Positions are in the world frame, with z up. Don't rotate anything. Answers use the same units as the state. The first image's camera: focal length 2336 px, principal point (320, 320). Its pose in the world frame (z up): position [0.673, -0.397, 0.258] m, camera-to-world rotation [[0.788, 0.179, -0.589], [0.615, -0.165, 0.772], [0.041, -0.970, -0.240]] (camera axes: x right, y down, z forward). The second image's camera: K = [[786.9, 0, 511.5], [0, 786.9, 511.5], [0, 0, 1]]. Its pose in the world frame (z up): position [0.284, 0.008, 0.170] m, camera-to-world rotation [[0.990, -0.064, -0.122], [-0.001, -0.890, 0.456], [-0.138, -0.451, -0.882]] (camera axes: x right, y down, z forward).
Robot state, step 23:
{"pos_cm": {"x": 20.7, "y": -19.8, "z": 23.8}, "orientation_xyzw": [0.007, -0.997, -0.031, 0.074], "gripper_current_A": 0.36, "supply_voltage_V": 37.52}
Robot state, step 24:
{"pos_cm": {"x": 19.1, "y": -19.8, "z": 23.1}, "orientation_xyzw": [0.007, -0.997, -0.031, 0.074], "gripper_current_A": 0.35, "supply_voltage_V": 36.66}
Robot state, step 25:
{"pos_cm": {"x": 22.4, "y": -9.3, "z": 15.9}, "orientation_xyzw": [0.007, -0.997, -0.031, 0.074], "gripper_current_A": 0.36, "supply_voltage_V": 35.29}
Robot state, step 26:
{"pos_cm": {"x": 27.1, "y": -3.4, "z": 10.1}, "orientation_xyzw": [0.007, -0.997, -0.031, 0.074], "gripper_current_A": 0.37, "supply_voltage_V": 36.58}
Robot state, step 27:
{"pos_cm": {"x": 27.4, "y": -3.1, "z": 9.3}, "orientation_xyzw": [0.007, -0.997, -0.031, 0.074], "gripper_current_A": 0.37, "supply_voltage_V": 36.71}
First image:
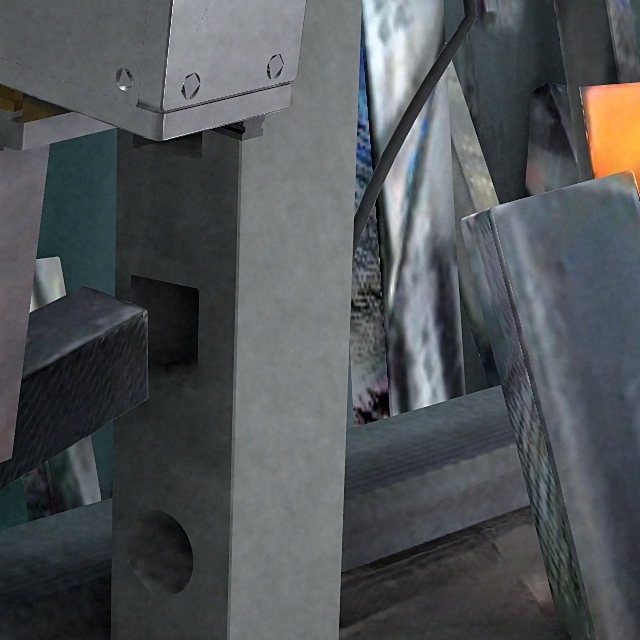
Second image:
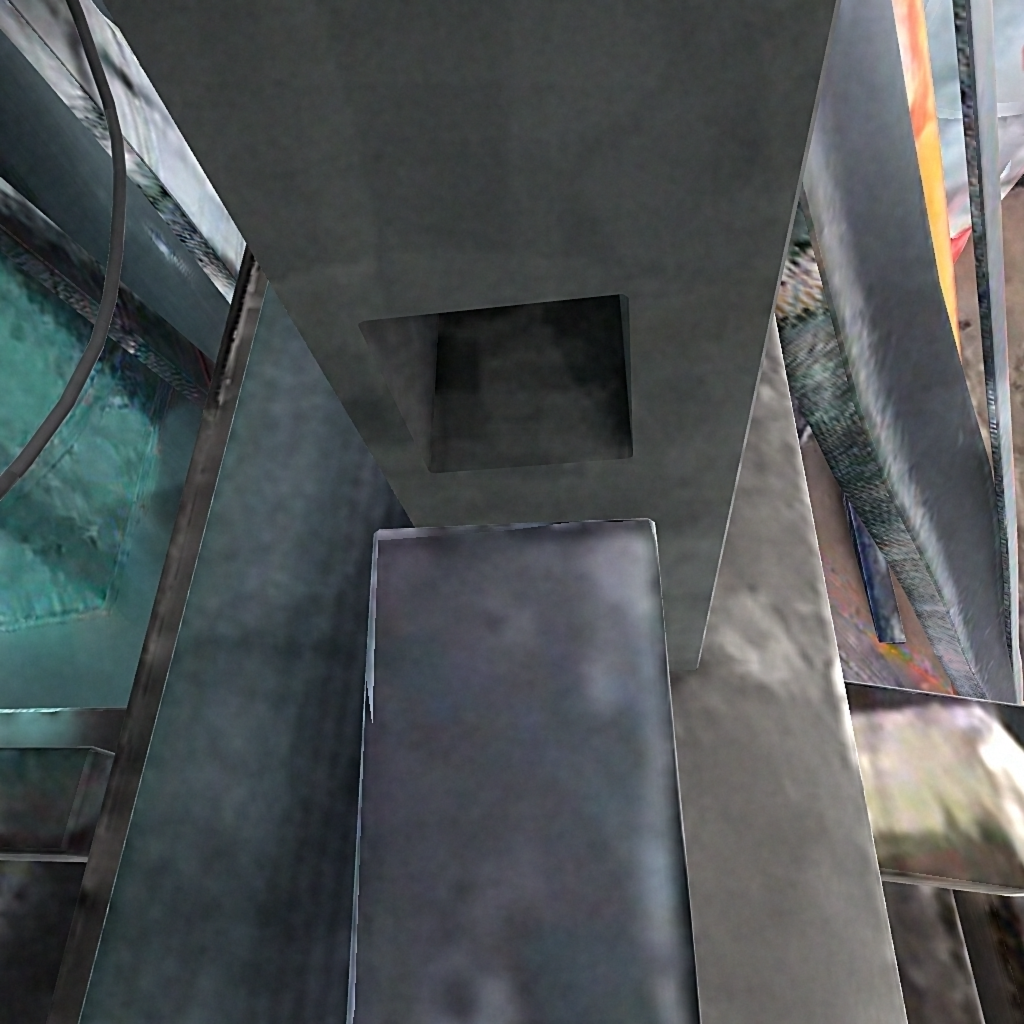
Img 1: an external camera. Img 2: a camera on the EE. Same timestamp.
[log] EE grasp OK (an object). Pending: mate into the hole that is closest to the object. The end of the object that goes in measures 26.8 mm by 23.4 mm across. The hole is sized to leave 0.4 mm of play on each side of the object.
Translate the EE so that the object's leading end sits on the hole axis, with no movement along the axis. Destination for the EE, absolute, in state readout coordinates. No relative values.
{"x": 27.4, "y": -3.1, "z": 9.2}
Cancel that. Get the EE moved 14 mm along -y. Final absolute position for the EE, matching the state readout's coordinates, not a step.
{"x": 27.4, "y": -4.5, "z": 9.3}
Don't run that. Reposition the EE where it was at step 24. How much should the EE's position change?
{"x": -8.3, "y": -16.7, "z": 13.8}
